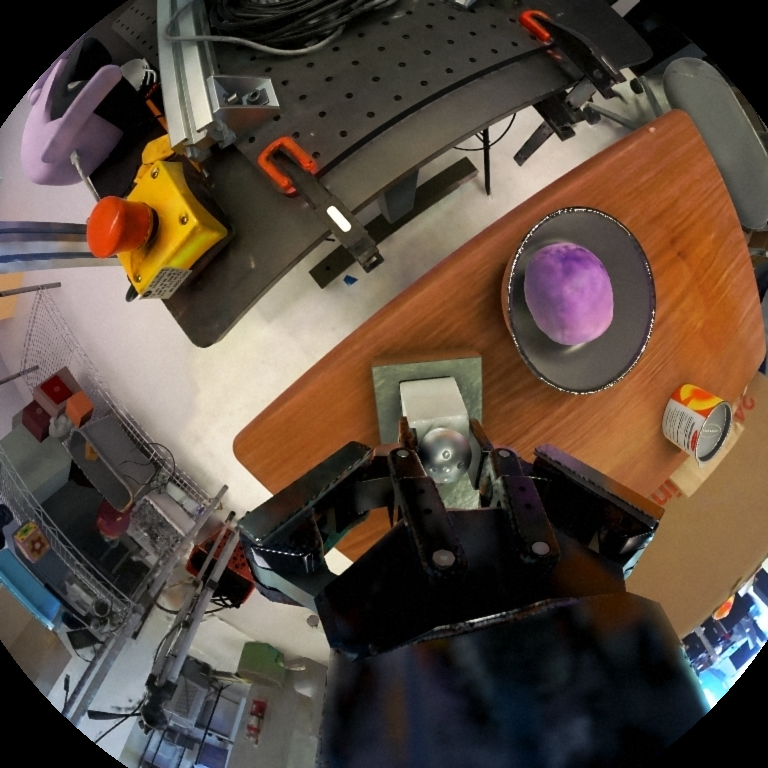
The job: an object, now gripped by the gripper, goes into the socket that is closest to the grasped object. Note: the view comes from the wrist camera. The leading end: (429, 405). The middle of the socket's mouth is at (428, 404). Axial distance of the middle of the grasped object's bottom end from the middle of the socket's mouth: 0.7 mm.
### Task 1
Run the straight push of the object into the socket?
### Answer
Yes. It's lined up and straight, so slide it straight in.
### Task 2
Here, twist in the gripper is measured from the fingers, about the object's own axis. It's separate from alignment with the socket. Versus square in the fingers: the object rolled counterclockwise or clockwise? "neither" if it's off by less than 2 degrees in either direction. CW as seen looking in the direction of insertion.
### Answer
counterclockwise
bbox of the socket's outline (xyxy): [398, 375, 455, 431]
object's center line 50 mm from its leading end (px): (438, 439)
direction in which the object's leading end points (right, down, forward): [0.03, -0.28, 0.96]
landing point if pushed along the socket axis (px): (428, 404)
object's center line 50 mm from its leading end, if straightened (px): (439, 441)
